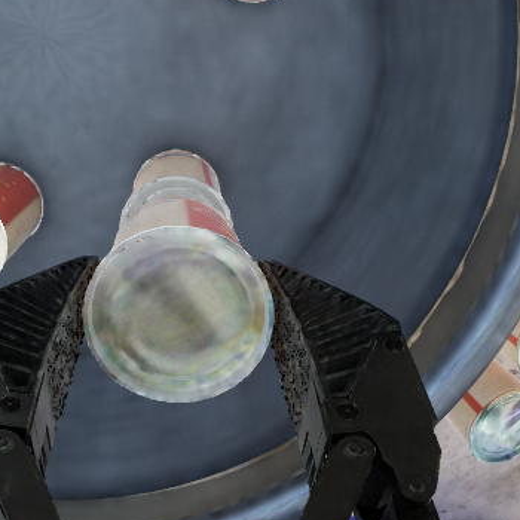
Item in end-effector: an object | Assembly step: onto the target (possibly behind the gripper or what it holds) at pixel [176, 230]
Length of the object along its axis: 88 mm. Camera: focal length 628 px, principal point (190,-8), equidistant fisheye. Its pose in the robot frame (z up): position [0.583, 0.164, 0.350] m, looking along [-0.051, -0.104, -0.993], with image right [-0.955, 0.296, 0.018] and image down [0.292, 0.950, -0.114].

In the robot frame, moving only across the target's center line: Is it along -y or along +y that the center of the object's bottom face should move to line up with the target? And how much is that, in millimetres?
2.4 mm -y
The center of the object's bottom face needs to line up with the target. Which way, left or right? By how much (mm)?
0.3 mm left
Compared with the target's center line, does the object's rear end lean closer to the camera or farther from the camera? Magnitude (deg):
6 deg closer
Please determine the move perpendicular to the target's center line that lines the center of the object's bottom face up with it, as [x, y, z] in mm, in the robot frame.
[-0.4, -2.4, 0.0]
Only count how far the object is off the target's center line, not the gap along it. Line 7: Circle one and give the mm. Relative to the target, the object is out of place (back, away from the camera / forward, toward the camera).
Back, away from the camera, 2.4 mm
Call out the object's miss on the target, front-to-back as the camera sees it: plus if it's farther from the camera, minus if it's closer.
+2.4 mm
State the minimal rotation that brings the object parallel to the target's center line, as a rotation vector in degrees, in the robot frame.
[-6, 2, 0]
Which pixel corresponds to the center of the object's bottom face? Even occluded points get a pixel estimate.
(176,256)
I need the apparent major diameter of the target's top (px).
113
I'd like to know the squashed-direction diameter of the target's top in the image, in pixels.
106
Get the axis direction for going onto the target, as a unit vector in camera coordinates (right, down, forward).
[-0.02, 0.11, 0.99]
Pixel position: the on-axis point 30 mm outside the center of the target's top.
(175,249)
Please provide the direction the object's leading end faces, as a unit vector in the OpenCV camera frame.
[-0.03, 0.22, 0.97]
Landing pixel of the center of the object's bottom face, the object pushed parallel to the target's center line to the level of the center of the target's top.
(176,235)
